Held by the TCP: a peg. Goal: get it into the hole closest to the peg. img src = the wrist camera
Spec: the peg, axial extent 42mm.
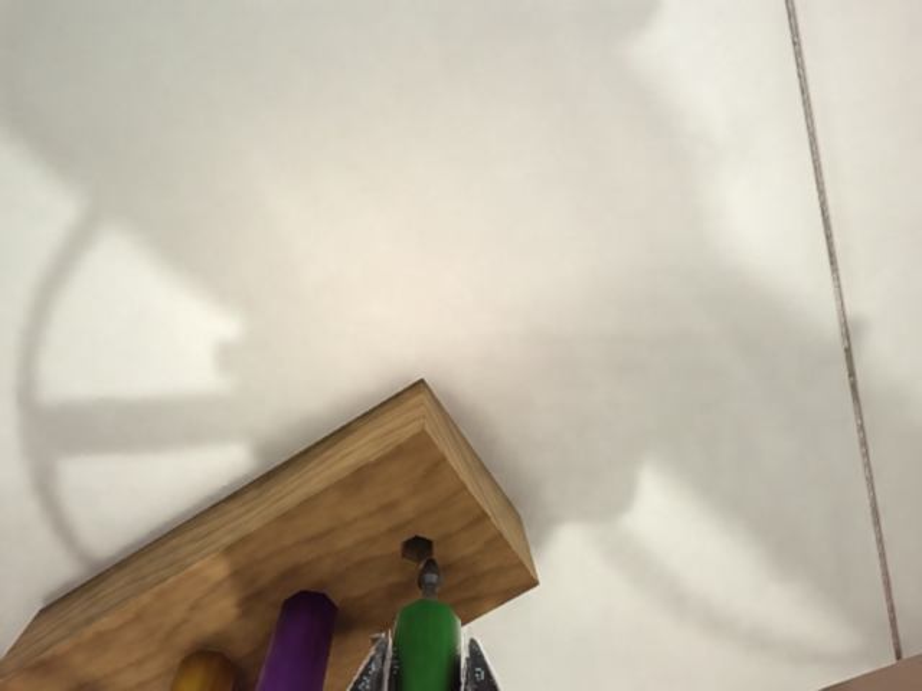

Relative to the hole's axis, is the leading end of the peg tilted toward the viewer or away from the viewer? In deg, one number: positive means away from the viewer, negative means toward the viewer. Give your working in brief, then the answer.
If it were straight, the peg would be seen about 39° from end-on
It's seen about 40° from end-on
Its back end leans 40 - 39 = 1° away from the viewer, so its leading end points toward the viewer
So: -1

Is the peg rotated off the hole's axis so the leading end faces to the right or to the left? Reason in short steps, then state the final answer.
Leading end at (431, 560)
20 mm back along its center line: (425, 642)
If it were straight, that would be at (435, 641)
The difference has a component of 9.2 px to the left
At about 6.01 px/mm, that's 9.2 / 6.01 = 1.5 mm
Its back end leans asin(1.5 / 20) = 4° that way, so its leading end points to the right
So: right

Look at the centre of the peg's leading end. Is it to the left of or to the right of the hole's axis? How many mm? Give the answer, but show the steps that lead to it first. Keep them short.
Leading end at (431, 560), hole at (417, 550)
Gap along the axis ≈ 1.2 mm
Pushed straight in, it lands at (431, 556)
Its miss has a component of 13.5 px to the right
Scale that way ≈ 5.05 px/mm
Offset = 13.5 / 5.05 = 2.7 mm
So: right, 2.7 mm

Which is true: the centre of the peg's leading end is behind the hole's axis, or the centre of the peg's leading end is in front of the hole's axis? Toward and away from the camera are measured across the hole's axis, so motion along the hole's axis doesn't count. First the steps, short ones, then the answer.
Leading end at (431, 560), hole at (417, 550)
Gap along the axis ≈ 1.2 mm
Pushed straight in, it lands at (431, 556)
Its miss has a component of 7.2 px away from the viewer
Scale that way ≈ 4.14 px/mm
Offset = 7.2 / 4.14 = 1.7 mm
So: behind
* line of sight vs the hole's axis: 38°
